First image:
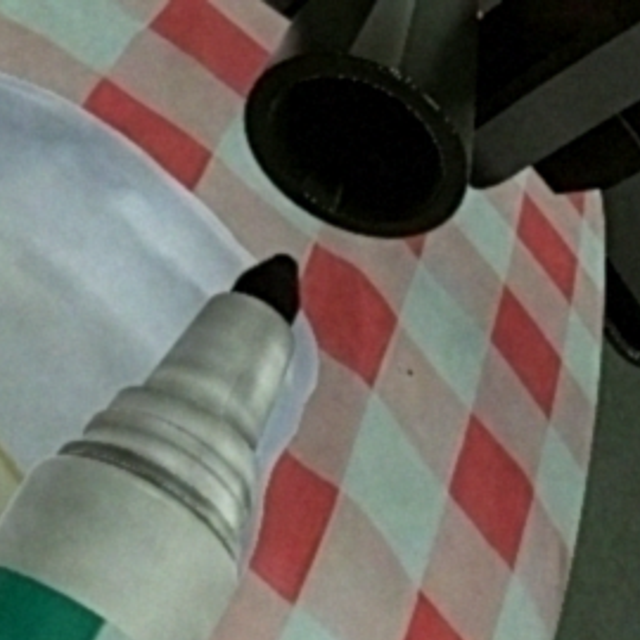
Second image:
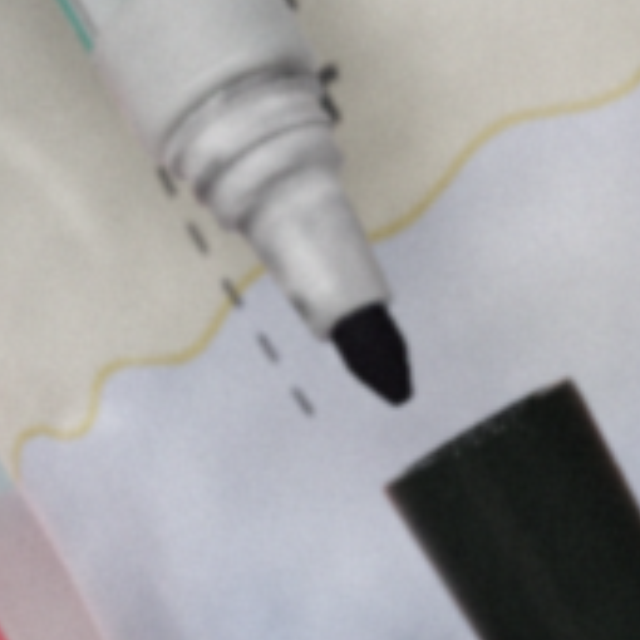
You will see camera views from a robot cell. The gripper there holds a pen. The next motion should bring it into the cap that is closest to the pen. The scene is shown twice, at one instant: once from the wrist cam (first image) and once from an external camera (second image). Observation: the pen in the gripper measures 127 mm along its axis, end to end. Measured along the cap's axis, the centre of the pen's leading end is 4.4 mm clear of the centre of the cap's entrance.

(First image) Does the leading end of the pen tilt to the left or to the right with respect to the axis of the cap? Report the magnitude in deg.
5° right
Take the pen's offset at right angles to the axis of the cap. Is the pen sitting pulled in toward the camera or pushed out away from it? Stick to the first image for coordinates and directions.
Pushed out away from the camera, 9.7 mm.
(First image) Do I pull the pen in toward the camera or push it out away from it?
Pull it in toward the camera, 9.7 mm.
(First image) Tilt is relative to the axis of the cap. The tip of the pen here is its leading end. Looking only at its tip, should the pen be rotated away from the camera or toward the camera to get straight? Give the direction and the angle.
Away from the camera, 8°
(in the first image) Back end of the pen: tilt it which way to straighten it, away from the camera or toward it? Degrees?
Toward the camera, 8°
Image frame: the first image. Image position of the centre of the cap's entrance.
(353,152)
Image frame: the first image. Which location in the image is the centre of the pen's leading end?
(287,260)
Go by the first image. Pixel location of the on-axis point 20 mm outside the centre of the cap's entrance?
(292,321)
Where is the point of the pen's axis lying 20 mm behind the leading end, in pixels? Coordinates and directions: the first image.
(181,448)
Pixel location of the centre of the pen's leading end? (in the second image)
(404,401)
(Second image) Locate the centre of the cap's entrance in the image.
(474,430)
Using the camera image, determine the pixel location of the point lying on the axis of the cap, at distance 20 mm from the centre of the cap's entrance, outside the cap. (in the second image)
(334,190)
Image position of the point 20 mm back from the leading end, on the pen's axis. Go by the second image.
(278,184)
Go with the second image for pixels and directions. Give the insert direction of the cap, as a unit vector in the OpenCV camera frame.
[0.51, 0.85, 0.15]
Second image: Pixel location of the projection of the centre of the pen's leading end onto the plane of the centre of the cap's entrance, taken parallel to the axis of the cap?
(432,450)
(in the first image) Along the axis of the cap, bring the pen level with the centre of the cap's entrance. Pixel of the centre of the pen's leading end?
(300,228)
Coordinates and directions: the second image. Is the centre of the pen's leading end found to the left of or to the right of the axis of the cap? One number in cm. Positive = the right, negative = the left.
-0.35
